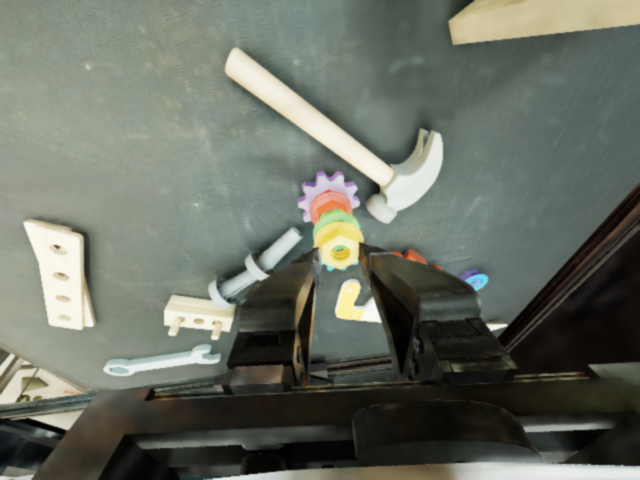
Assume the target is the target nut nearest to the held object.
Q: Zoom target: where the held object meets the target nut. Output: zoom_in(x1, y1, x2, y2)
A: zoom_in(290, 190, 390, 290)
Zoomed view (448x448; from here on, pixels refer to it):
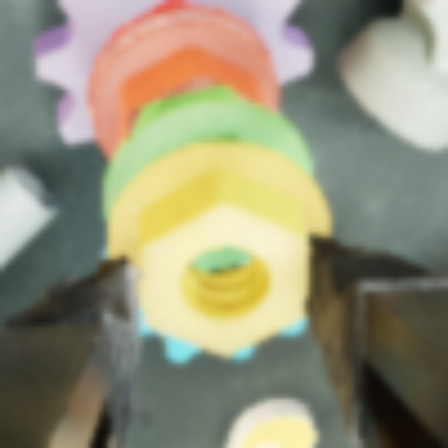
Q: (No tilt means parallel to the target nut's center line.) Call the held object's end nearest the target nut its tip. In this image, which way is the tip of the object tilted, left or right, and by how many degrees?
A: Right, 4 degrees
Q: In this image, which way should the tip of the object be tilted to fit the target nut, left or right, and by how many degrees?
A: Left, 4 degrees
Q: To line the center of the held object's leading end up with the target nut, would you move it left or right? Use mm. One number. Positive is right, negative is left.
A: 0.4
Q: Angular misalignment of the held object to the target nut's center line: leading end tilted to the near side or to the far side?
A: Far side
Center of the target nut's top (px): (209, 194)
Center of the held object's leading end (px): (218, 237)
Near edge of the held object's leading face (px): (193, 141)
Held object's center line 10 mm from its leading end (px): (223, 274)
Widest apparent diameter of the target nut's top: 212 px
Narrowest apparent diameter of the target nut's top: 167 px
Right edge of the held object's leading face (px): (328, 211)
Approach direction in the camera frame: [-0.10, -0.62, 0.78]
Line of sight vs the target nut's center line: 38 degrees
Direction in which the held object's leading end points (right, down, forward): [-0.01, -0.53, 0.85]
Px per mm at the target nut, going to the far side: 4.8
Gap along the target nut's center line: 10.8 mm
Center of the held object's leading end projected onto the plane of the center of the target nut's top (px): (207, 195)
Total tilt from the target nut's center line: 8 degrees
